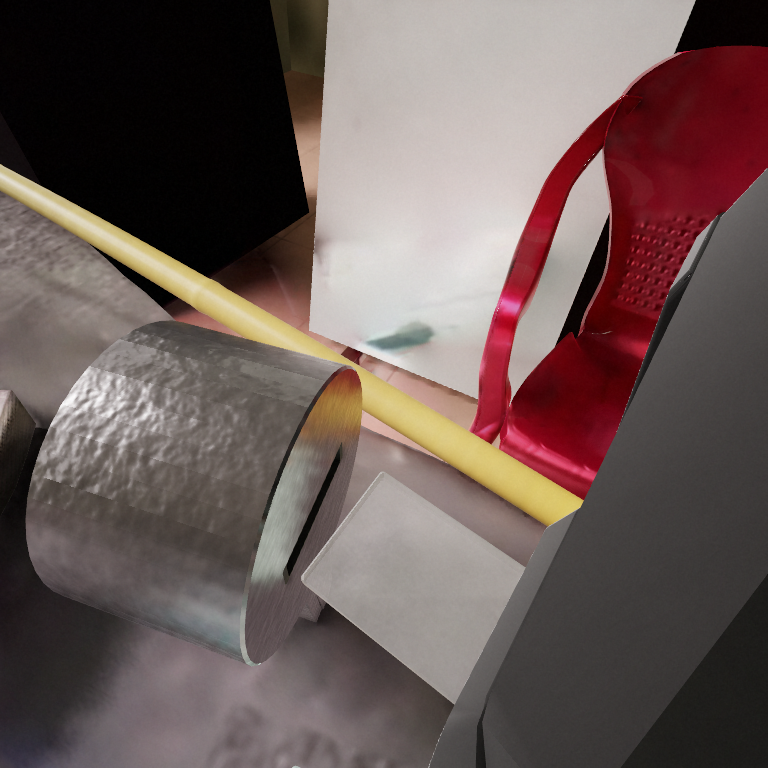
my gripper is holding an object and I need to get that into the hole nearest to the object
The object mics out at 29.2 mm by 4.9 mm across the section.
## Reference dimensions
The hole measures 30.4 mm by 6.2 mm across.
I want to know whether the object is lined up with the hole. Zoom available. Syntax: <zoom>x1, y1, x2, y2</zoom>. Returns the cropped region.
<zoom>220, 380, 520, 680</zoom>
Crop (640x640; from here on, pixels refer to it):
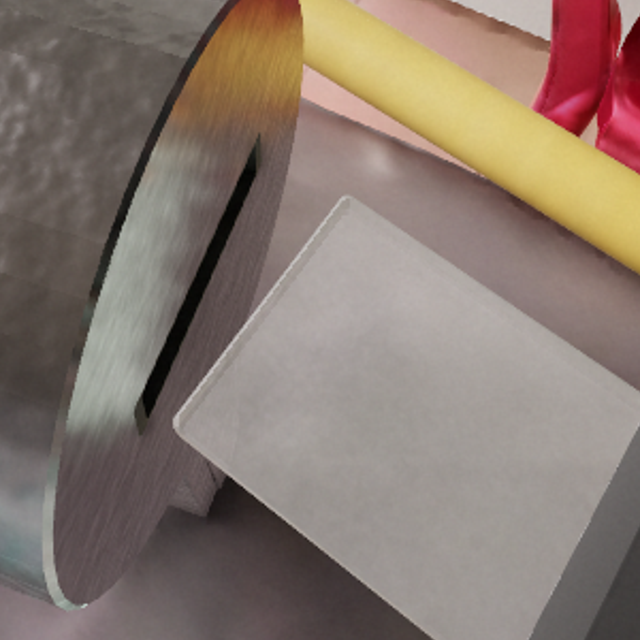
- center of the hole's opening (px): [204, 273]
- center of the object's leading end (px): [263, 307]
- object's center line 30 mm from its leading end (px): [511, 490]
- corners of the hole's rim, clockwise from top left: [255, 143], [256, 174], [147, 421], [141, 395]
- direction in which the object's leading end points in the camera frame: [-0.81, -0.51, 0.29]
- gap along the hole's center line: 7.1 mm
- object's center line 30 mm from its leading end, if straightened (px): [548, 396]
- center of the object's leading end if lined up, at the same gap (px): [268, 292]
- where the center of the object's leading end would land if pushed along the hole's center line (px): [199, 287]
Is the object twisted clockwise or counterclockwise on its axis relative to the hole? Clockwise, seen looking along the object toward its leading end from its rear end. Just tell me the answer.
counterclockwise
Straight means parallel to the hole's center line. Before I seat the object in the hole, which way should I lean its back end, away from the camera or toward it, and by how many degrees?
Away from the camera, by 3 degrees.
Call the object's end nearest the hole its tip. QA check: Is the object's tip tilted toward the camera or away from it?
The tip is tilted 3° away from the camera.
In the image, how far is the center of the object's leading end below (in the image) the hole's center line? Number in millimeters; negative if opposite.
1.5
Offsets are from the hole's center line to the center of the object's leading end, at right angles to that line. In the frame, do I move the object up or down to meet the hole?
up
